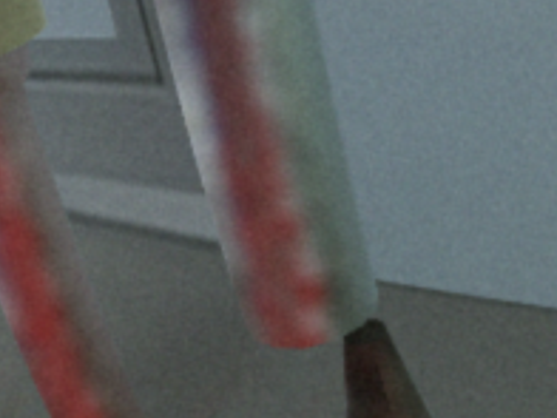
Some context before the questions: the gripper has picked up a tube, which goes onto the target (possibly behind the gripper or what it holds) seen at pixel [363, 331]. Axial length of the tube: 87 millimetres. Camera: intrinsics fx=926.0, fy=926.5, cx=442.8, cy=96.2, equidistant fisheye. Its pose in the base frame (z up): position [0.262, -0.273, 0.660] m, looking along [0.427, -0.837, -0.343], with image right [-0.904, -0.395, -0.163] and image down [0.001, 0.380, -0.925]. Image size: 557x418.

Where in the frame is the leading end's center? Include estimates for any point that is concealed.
[311, 309]
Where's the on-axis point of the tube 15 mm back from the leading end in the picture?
[271, 156]
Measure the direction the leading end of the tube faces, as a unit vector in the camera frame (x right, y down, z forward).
[0.16, 0.93, 0.33]
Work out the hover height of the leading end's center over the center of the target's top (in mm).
2 mm
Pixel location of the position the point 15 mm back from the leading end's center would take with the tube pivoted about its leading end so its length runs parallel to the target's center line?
[271, 157]
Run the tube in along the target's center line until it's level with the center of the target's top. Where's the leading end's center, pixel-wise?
[316, 324]
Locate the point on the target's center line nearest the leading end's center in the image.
[359, 315]
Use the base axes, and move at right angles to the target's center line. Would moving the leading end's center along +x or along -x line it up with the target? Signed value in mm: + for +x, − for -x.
-5
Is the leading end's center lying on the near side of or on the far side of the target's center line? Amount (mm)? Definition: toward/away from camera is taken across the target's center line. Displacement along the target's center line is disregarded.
Far side, 3 mm
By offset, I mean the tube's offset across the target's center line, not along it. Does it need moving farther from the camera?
No.
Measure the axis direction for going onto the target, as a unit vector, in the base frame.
[0.00, 0.00, -1.00]
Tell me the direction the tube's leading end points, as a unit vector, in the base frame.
[0.00, 0.01, -1.00]
